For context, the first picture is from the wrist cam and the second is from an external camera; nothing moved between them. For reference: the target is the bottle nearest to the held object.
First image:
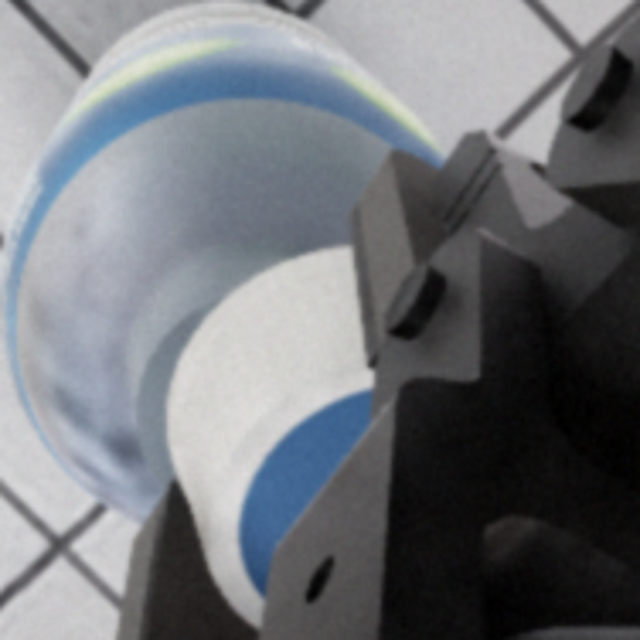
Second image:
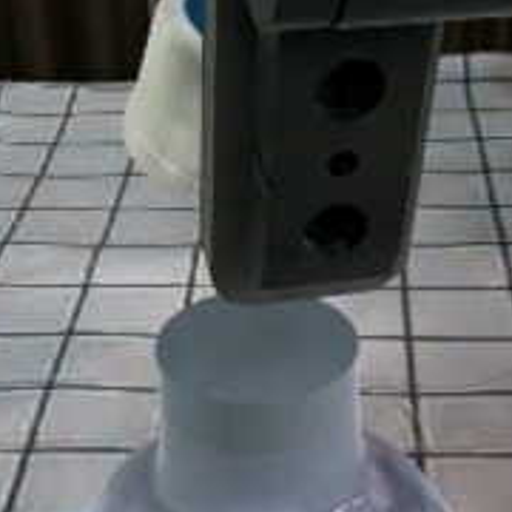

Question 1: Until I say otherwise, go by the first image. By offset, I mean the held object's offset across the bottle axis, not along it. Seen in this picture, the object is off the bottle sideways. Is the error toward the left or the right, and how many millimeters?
Toward the right, 7.6 mm
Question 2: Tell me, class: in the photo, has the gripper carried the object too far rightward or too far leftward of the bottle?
It has carried it too far rightward.
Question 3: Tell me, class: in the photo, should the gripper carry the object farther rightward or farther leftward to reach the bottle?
It should carry it farther leftward.
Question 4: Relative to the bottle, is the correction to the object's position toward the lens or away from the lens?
Away from the lens
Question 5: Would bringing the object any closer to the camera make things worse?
Yes
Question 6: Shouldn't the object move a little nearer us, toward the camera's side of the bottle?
No
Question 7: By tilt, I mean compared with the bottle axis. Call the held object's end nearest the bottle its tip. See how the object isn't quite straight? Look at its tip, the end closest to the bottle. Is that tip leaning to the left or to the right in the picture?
Left
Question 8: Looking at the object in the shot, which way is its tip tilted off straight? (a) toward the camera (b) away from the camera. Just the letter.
a
